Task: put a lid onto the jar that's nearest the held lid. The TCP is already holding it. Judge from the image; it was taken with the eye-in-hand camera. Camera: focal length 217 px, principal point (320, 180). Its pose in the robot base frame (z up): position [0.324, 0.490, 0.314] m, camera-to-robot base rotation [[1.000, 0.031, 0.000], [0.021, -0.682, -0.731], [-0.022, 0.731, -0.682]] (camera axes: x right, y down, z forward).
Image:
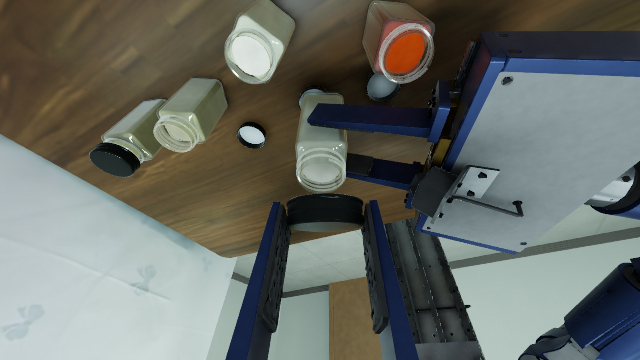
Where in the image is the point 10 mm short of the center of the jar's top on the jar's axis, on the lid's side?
(320, 189)
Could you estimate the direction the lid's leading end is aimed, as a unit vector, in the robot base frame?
[-0.04, 0.39, -0.92]
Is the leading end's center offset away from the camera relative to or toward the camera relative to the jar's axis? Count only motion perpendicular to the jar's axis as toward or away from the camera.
Toward
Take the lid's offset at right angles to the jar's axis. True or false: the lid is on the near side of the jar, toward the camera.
True
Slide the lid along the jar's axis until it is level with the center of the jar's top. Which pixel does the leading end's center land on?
(325, 156)
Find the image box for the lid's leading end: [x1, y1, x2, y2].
[286, 192, 363, 211]
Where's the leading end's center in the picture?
(324, 203)
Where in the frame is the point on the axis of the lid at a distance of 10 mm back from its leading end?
(325, 222)
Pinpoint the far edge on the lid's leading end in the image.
(323, 211)
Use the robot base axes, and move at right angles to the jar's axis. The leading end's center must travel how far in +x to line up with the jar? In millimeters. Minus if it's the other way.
-2.3
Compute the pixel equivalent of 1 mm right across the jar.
1.3
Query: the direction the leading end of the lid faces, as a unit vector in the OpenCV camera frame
[-0.01, -0.94, 0.34]
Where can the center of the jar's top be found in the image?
(320, 179)
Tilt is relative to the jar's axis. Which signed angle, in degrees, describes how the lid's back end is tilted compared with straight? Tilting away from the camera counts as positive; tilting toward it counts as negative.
+23°
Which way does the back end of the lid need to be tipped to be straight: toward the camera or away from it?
The back end needs to be tipped toward the camera.
